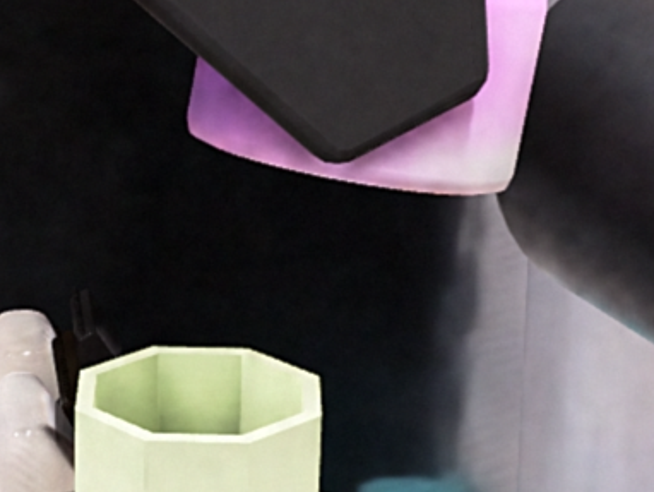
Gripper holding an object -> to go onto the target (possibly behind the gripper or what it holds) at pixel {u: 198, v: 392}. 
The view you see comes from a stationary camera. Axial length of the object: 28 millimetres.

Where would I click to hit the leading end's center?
(346, 161)
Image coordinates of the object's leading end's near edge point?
(355, 184)
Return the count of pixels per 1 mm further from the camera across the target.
4.6
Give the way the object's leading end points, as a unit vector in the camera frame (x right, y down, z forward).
[-0.17, 0.96, 0.21]
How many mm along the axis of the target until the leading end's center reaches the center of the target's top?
20.5 mm
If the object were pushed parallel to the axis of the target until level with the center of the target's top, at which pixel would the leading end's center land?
(338, 387)
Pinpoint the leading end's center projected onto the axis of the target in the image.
(202, 165)
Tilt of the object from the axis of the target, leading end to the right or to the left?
Left
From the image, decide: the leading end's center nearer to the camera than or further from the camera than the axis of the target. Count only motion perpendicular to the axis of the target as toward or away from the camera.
Further
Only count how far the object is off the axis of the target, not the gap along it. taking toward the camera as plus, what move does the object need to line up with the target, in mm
+1.7 mm
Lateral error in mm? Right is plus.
12.0 mm
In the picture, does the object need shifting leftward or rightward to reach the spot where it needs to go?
It needs shifting leftward.
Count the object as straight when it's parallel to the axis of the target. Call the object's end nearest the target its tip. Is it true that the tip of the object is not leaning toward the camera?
No
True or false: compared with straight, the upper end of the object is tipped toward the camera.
False
